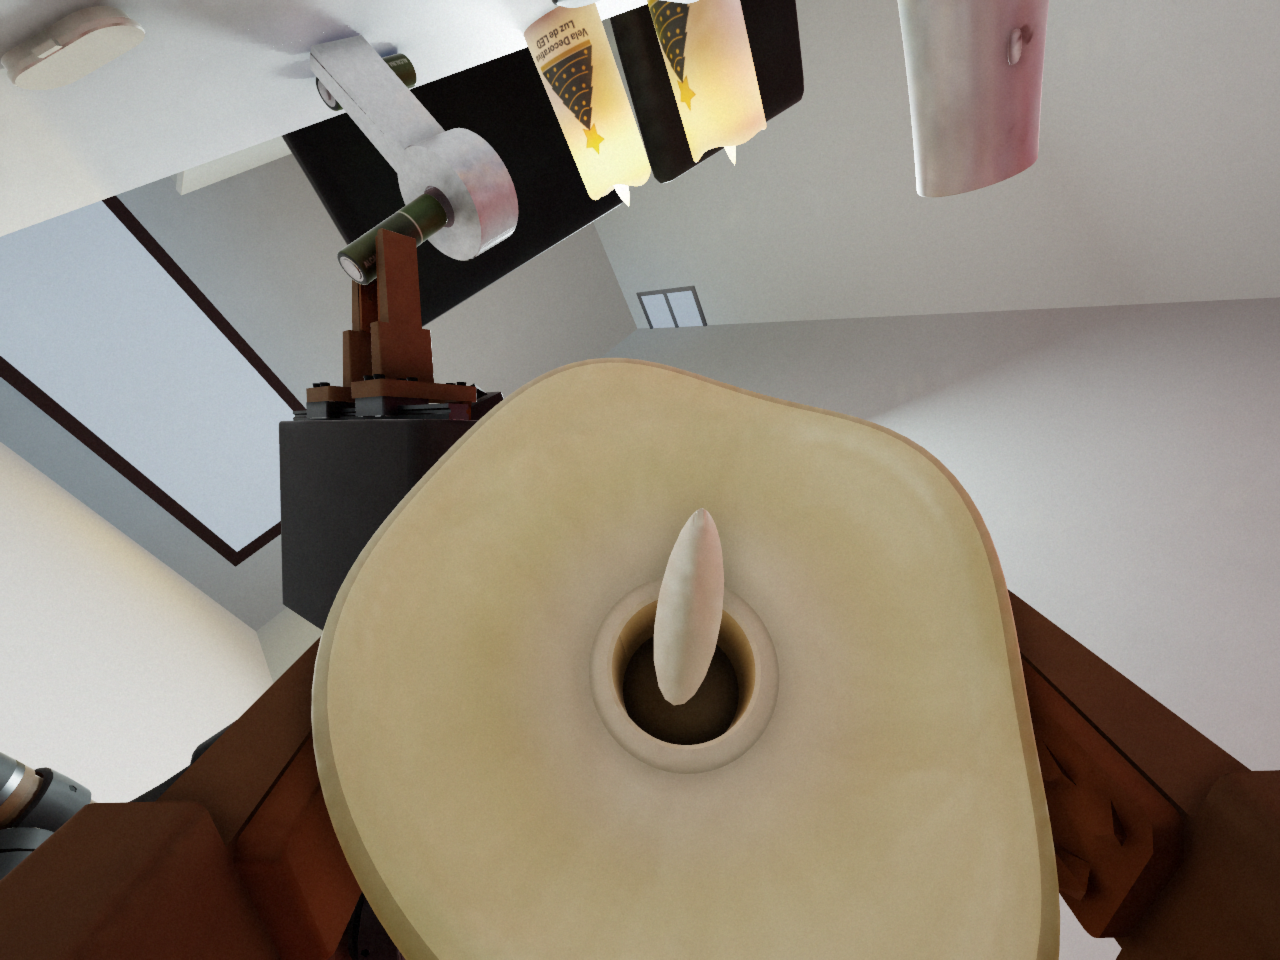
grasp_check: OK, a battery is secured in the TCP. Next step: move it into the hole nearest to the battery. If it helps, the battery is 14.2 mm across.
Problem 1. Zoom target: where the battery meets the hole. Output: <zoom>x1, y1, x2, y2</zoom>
<zoom>330, 110, 520, 300</zoom>
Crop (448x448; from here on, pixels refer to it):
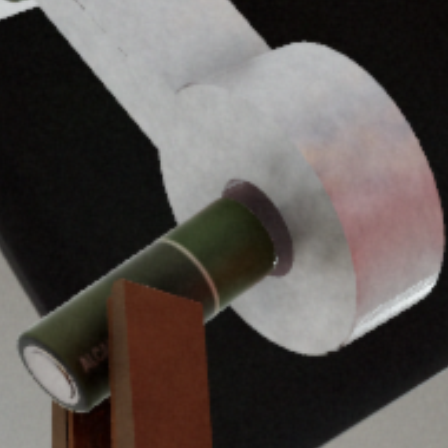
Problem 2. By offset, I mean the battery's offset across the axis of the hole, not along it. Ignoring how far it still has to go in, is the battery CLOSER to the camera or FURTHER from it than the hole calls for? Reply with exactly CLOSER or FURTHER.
CLOSER
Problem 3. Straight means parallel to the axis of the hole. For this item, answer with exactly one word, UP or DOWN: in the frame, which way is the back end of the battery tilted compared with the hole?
DOWN
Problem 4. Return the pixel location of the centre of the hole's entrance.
(257, 229)
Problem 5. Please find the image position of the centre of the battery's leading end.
(251, 231)
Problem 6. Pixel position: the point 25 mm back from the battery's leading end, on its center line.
(157, 299)
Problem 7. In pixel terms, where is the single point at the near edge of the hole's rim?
(282, 216)
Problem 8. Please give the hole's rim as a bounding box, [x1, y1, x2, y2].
[221, 178, 293, 277]
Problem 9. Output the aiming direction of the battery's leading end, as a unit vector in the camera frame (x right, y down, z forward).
[0.47, -0.74, 0.48]
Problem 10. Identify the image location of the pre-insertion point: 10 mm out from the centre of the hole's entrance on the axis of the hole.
(218, 248)
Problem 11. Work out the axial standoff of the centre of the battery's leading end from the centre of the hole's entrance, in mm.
3.5
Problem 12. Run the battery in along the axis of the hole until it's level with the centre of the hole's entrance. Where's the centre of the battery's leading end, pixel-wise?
(265, 225)
